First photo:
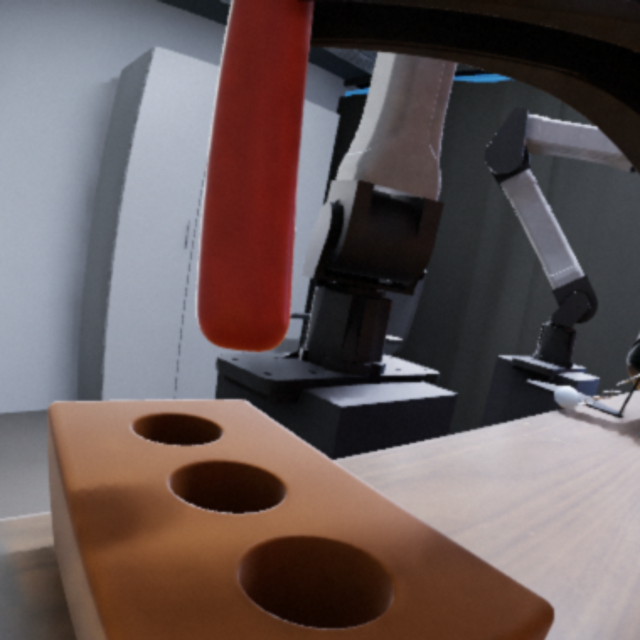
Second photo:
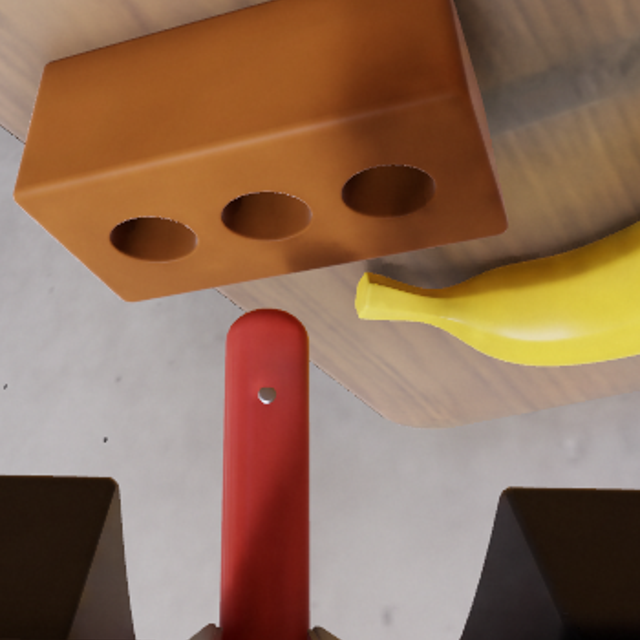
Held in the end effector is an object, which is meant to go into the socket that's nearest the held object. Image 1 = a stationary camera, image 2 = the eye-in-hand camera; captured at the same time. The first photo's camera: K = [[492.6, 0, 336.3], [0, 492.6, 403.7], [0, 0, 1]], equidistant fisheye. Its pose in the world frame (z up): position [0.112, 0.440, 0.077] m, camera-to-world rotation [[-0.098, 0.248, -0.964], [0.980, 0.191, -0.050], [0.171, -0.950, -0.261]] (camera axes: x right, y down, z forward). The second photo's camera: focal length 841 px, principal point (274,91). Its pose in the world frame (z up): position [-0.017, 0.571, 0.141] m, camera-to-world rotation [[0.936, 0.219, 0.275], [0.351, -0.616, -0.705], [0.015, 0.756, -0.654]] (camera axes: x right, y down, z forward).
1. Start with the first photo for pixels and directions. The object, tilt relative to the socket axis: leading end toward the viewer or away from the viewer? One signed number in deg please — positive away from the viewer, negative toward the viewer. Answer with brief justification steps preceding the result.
Leading end at (243,350)
50 mm back along its center line: (278,42)
If it were straight, that would be at (298,43)
The difference has a component of 1.9 px away from the viewer
At about 2.52 px/mm, that's 1.9 / 2.52 = 0.8 mm
Its back end leans asin(0.8 / 50) = 1° that way, so its leading end points toward the viewer
So: -1

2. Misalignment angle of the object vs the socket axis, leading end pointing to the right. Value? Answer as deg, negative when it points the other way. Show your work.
Leading end at (243,350)
50 mm back along its center line: (278,42)
If it were straight, that would be at (298,43)
The difference has a component of 19.7 px to the left
At about 6.37 px/mm, that's 19.7 / 6.37 = 3.1 mm
Its back end leans asin(3.1 / 50) = 4° that way, so its leading end points to the right
So: +4
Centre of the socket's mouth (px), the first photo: (227,484)
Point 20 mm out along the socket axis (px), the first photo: (240,369)
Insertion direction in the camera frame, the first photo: [-0.17, 0.95, 0.26]
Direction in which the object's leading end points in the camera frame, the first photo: [-0.11, 0.96, 0.26]
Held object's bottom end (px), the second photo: (267,314)
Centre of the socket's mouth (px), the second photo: (266,217)
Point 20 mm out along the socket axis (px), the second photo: (267,300)
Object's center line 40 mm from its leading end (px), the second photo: (265,531)
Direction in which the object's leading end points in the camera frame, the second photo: [0.01, -0.79, 0.61]
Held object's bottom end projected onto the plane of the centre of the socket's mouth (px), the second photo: (266,217)
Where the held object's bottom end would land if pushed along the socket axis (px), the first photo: (227,484)
